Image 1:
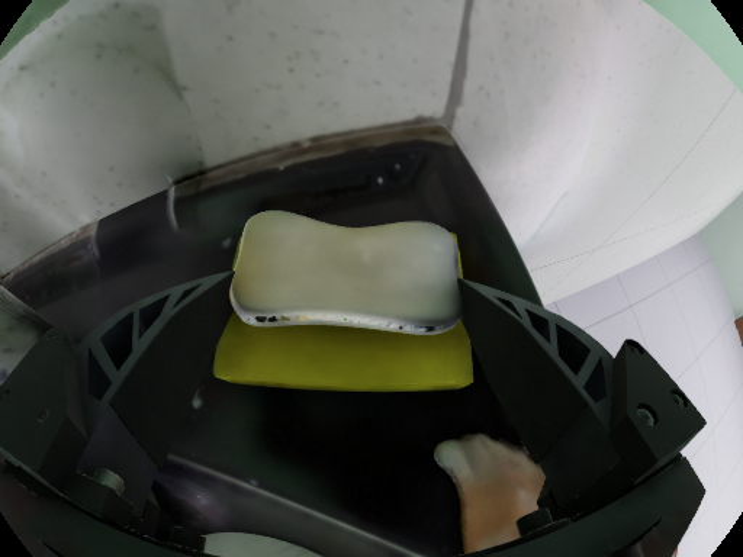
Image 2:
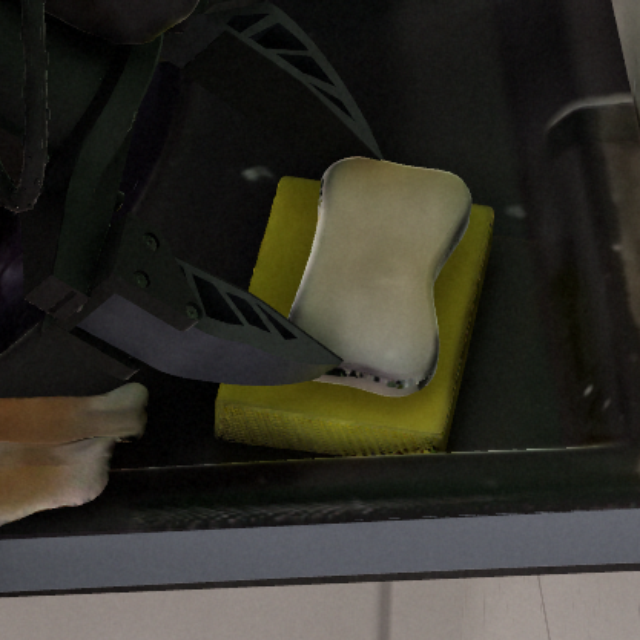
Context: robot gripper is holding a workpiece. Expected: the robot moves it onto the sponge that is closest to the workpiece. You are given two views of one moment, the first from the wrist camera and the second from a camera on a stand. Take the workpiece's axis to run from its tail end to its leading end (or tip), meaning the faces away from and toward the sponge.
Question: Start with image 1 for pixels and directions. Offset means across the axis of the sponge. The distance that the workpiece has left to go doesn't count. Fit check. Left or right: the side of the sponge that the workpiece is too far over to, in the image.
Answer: Right

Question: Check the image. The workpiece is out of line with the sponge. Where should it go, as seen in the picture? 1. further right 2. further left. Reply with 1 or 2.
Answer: 2

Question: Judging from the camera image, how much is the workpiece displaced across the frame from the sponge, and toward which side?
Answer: 5.3 mm toward the right

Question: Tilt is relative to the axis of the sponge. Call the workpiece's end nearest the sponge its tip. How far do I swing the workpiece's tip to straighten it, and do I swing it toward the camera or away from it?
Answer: 3°, away from the camera

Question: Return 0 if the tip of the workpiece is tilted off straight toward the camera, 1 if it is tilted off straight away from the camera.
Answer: 0

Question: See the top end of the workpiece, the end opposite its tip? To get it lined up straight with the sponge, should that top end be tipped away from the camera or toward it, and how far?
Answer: Toward the camera, 3 degrees.

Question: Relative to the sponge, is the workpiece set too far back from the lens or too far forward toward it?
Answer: Too far back from the lens, 4.8 mm.

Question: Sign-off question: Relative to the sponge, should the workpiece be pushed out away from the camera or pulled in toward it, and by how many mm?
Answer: In toward the camera, 4.8 mm

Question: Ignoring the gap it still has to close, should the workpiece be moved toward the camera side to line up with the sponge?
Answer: Yes

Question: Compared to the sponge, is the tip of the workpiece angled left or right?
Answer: Left.

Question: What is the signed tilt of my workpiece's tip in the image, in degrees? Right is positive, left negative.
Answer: -6°

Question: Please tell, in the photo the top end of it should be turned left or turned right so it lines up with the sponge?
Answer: left
